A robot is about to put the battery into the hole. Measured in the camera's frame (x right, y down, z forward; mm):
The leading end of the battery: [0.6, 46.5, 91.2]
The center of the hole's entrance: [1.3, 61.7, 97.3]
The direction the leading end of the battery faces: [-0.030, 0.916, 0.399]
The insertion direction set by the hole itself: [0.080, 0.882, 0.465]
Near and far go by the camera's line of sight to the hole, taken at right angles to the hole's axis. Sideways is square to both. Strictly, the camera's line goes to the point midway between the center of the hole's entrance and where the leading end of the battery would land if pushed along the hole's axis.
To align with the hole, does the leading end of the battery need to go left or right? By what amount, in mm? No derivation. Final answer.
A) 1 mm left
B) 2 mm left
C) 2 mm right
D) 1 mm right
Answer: A
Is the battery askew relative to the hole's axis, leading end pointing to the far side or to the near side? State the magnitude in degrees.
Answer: Near side, 3.6 deg
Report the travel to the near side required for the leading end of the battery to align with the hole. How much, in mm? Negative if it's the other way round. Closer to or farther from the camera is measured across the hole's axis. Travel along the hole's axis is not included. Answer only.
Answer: 2
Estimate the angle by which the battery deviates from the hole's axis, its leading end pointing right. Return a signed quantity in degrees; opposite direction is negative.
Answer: -6.8
